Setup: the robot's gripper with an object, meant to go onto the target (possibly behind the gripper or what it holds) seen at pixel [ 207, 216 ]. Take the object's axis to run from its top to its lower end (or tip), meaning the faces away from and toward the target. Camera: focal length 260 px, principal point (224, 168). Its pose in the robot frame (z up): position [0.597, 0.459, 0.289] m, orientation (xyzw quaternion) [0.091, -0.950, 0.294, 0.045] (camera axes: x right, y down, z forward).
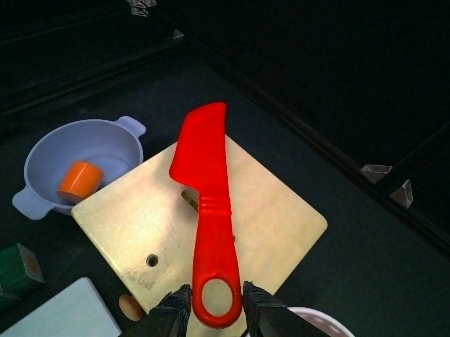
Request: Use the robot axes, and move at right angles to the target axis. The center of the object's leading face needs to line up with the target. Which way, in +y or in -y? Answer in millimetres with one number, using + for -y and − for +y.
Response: -18.9

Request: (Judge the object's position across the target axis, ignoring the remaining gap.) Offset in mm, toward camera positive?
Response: -18.9 mm

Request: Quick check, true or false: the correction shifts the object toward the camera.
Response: True

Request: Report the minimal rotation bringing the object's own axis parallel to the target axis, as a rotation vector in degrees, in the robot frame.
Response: [-11, -2, 0]

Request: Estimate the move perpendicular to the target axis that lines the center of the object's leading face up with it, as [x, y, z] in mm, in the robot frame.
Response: [-0.2, 18.9, 0.0]

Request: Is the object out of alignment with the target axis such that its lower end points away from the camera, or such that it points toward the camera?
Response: toward

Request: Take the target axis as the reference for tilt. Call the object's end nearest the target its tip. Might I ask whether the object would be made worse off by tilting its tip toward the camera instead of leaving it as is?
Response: Yes
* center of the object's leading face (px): (215, 176)
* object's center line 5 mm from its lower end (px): (215, 171)
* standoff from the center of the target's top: 31.5 mm
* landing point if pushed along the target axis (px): (211, 195)
